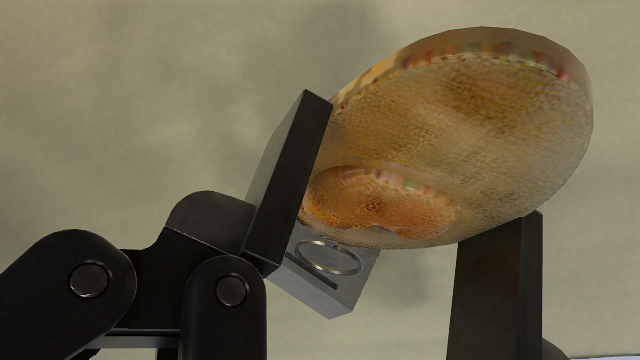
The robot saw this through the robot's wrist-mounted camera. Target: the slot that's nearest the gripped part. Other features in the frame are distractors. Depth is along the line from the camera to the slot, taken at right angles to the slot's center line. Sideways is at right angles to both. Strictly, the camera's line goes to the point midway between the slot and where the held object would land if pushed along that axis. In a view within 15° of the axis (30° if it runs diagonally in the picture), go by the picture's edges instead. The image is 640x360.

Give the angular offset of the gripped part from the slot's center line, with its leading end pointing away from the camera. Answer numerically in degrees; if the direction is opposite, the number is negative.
-1

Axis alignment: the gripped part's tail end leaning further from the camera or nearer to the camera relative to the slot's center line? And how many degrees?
further, 1 degree

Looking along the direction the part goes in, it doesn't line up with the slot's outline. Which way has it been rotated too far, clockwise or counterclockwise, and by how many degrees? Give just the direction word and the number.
counterclockwise 11

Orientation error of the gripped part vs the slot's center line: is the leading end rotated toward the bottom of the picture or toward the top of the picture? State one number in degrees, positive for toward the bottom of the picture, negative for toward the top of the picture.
+1

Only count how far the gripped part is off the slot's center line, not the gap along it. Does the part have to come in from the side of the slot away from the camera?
No

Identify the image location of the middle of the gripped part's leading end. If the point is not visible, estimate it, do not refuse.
(315, 266)

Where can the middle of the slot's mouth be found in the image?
(311, 270)

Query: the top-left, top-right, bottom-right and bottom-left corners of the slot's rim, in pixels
(285, 250), (339, 285), (336, 291), (282, 255)

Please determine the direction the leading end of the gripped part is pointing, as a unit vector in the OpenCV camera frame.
[-0.36, 0.40, 0.84]

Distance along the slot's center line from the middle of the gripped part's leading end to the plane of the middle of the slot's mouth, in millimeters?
13.1 mm

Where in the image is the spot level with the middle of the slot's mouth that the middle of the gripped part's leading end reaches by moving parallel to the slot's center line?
(303, 274)

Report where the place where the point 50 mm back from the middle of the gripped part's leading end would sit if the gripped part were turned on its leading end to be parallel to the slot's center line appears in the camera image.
(375, 229)

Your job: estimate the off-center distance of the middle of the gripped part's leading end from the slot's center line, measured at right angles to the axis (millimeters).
3.5 mm
